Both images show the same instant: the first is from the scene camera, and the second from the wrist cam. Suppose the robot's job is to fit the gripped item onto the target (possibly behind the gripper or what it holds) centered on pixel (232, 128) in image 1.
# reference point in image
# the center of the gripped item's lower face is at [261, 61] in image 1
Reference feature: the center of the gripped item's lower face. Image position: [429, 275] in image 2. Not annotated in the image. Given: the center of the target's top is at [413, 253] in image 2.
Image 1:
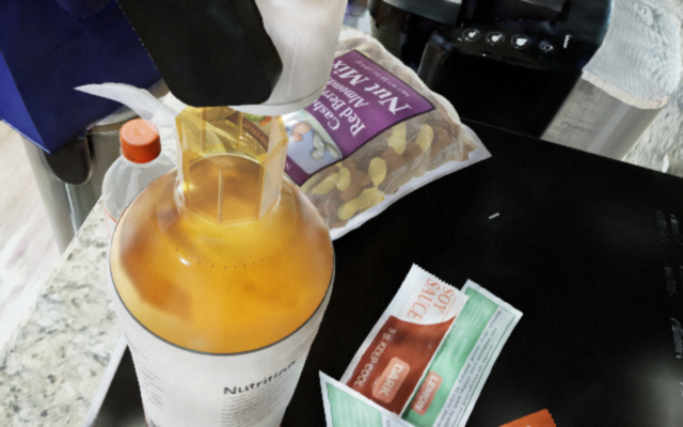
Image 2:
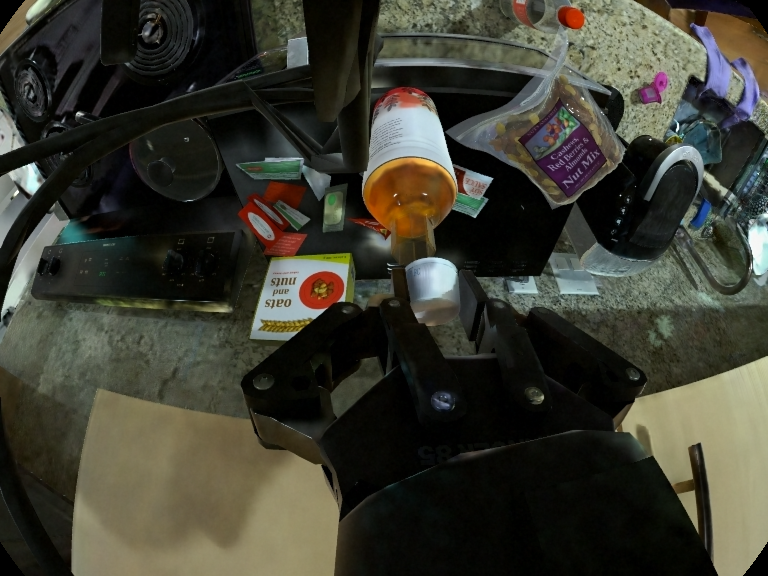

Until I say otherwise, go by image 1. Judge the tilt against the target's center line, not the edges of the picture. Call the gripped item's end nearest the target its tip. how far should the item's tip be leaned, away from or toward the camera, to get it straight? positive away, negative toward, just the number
-3°

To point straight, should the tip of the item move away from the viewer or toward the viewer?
toward

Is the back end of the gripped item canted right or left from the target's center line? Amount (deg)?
Right, 1 degree

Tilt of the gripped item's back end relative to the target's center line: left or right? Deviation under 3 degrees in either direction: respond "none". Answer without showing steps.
none

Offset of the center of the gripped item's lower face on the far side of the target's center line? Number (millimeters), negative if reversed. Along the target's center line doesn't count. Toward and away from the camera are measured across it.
7.4

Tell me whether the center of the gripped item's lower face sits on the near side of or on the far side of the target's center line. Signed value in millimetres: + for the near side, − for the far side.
-7.4
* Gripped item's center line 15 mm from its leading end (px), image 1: [268, 5]
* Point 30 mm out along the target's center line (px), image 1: [239, 18]
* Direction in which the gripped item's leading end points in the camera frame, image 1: [-0.20, 0.54, 0.82]
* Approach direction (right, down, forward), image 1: [-0.17, 0.58, 0.80]
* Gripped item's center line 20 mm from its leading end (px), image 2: [431, 306]
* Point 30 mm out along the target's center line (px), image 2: [416, 296]
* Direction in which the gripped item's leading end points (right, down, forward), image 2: [0.04, -0.82, 0.57]
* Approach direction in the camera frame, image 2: [0.00, -0.80, 0.59]
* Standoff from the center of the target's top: 13.7 mm
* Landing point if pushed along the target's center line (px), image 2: [427, 256]
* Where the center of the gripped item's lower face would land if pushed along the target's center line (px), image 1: [256, 106]

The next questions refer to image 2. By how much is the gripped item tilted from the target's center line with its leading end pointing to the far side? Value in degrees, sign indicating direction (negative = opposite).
-1
